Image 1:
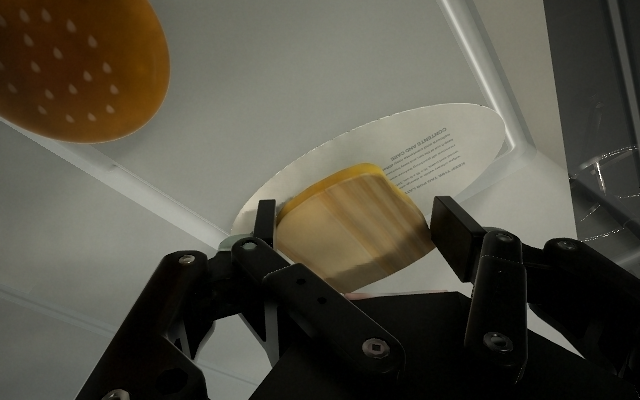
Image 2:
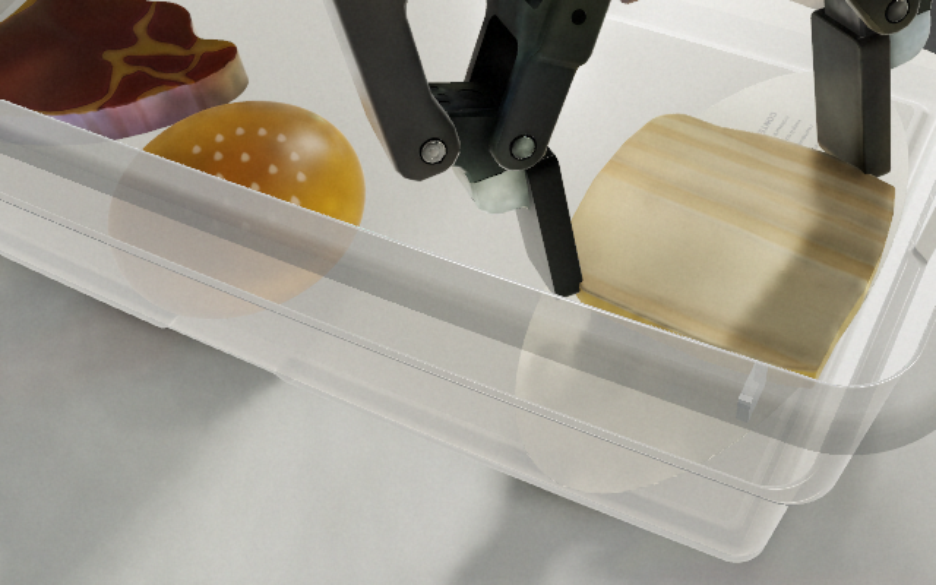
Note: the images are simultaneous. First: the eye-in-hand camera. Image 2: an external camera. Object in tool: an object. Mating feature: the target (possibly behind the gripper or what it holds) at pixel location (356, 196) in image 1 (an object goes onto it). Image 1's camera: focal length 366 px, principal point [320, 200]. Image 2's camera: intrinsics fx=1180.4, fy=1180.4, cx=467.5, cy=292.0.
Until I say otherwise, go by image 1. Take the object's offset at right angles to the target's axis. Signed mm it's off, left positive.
5.5 mm
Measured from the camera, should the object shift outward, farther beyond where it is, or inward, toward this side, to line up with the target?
Inward
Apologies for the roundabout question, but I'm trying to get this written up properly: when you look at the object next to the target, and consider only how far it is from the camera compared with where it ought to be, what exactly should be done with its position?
Move it closer to the camera
